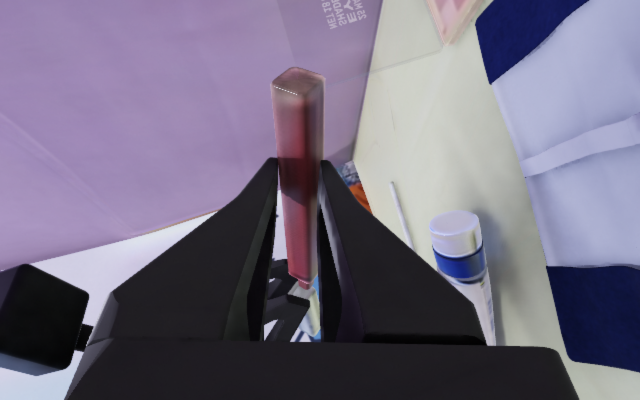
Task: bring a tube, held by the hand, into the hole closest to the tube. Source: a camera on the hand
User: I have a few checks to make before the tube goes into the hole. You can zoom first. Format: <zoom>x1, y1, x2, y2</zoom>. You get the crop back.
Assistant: <zoom>260, 260, 360, 360</zoom>
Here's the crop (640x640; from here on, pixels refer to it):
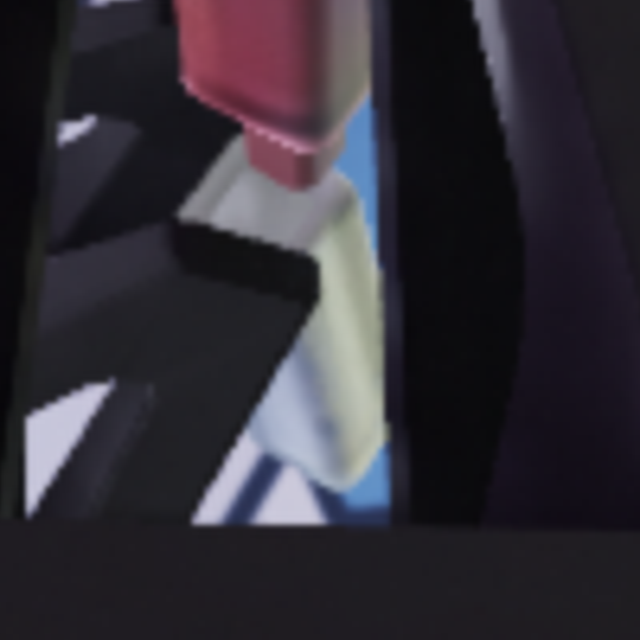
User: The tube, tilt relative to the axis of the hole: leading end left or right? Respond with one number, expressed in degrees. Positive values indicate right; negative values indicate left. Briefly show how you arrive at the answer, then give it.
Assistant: Leading end at x=295, y=147
10 mm back along its center line: x=292, y=72
If it were straight, that would be at x=274, y=79
The difference has a component of 18.6 px right
At about 14.32 px/mm, that's 18.6 / 14.32 = 1.3 mm
Its back end leans asin(1.3 / 10) = 7° that way, so its leading end points left
So: -7
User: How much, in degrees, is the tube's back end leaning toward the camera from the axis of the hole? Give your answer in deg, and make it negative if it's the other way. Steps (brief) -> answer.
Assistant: Leading end at x=295, y=147
10 mm back along its center line: x=292, y=72
If it were straight, that would be at x=274, y=79
The difference has a component of 1.8 px away from the camera
At about 12.42 px/mm, that's 1.8 / 12.42 = 0.1 mm
Its back end leans asin(0.1 / 10) = 1° that way, so its leading end points toward the camera
So: -1
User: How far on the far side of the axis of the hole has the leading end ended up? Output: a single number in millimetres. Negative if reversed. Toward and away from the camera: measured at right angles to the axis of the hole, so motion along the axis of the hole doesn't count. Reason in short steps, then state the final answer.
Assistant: Leading end at x=295, y=147, hole at x=262, y=211
Gap along the axis ≈ 17.3 mm
Pushed straight in, it lands at x=327, y=251
Its miss has a component of 59.0 px toward the camera
Scale that way ≈ 11.52 px/mm
Offset = 59.0 / 11.52 = 5.1 mm
So: -5.1
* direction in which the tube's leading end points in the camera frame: [0.00, 0.68, 0.73]
